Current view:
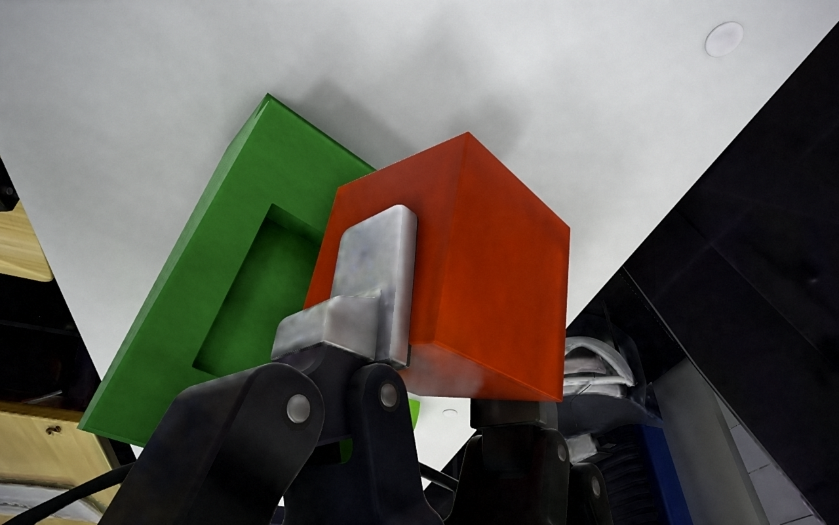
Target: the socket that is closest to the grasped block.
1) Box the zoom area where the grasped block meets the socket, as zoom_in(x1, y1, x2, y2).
zoom_in(80, 0, 580, 500)
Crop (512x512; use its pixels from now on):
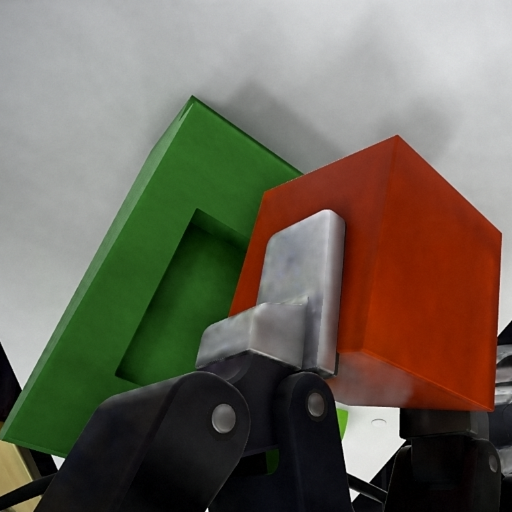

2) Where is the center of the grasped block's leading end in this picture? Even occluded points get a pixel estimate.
(307, 302)

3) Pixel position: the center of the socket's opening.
(239, 323)

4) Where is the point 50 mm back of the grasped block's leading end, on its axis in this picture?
(446, 277)

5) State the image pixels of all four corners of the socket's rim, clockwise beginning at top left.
(196, 207), (329, 286), (283, 440), (113, 375)

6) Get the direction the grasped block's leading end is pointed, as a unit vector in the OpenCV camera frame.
[-0.72, 0.17, 0.67]

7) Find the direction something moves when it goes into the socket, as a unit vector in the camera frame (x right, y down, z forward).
[-0.62, 0.24, 0.75]

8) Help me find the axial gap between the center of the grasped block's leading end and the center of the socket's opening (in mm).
12 mm

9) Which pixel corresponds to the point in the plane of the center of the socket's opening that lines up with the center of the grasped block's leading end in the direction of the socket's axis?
(285, 309)

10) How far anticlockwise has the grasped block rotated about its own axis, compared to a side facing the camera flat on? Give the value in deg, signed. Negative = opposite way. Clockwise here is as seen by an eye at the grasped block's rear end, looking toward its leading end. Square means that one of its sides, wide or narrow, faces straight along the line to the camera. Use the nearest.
-29

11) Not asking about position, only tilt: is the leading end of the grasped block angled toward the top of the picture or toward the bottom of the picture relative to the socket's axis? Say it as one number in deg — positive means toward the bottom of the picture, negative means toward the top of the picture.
-6

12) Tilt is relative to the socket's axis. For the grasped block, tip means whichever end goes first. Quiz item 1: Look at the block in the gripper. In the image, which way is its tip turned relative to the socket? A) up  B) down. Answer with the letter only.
A

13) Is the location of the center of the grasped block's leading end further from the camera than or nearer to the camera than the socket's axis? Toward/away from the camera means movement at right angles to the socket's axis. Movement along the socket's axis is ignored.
Further

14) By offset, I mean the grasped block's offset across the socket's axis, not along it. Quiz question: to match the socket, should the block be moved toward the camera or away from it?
Toward it

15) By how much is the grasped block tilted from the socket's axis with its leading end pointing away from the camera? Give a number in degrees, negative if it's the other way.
-6

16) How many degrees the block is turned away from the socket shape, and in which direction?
6° counterclockwise

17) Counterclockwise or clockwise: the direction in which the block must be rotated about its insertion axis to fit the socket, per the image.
clockwise
